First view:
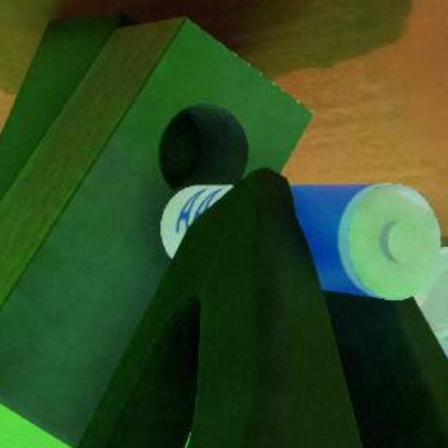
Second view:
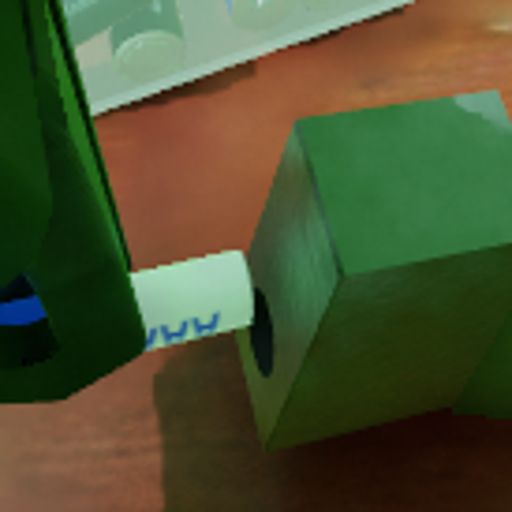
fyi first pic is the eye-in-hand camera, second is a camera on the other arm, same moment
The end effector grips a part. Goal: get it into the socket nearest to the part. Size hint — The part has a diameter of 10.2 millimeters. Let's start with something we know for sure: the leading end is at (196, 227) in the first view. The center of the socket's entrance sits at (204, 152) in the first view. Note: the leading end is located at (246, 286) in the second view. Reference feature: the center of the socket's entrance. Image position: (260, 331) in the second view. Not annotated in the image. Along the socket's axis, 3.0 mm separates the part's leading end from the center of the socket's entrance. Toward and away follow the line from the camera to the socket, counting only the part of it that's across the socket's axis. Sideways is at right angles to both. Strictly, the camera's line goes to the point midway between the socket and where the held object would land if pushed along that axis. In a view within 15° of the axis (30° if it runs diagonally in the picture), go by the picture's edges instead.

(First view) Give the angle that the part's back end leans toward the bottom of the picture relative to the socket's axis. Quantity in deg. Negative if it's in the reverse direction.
-5
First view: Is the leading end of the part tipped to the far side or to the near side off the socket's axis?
Near side
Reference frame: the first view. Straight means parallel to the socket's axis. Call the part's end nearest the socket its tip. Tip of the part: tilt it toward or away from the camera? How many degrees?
Away, 2°
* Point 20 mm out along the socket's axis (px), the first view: (270, 161)
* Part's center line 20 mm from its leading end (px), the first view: (271, 232)
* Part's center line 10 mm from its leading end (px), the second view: (176, 302)
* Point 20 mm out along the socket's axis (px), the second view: (123, 361)
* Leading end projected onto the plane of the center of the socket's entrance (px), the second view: (267, 282)
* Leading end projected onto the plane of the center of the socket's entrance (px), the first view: (187, 224)
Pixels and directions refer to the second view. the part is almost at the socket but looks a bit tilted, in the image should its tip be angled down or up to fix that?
its tip should be angled down.
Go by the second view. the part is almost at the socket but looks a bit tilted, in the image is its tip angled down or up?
its tip is angled up.
